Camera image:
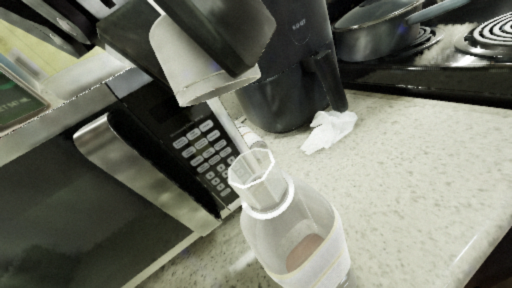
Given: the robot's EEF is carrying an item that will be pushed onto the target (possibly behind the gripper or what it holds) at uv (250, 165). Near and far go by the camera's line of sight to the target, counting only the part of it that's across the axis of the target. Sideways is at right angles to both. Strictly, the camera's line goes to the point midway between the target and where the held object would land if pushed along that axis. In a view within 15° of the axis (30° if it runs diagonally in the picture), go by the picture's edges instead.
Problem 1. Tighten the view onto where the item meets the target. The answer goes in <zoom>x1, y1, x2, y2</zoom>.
<zoom>130, 60, 330, 260</zoom>
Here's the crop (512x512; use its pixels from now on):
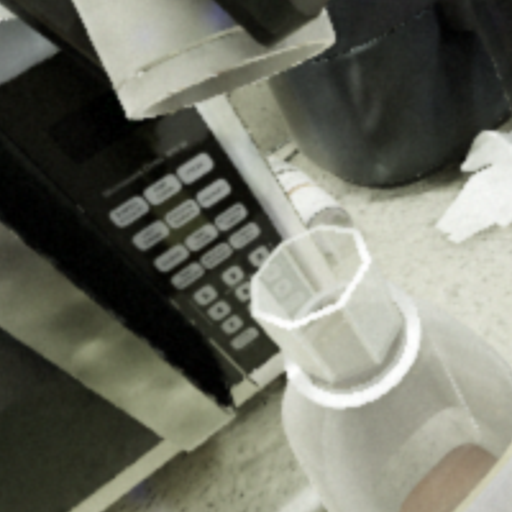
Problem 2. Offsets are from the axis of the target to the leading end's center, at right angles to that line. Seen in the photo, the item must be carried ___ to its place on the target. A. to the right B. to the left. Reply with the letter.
B
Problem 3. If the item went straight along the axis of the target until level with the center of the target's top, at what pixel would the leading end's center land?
(335, 254)
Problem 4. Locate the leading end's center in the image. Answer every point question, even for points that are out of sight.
(237, 83)
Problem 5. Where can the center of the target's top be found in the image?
(307, 271)
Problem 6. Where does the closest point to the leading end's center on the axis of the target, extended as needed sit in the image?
(199, 105)
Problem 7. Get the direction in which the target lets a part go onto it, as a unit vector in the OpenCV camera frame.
[0.40, 0.72, 0.56]
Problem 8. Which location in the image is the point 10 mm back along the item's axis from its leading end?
(206, 14)
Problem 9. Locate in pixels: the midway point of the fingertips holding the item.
(252, 41)
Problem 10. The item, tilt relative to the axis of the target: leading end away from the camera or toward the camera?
toward
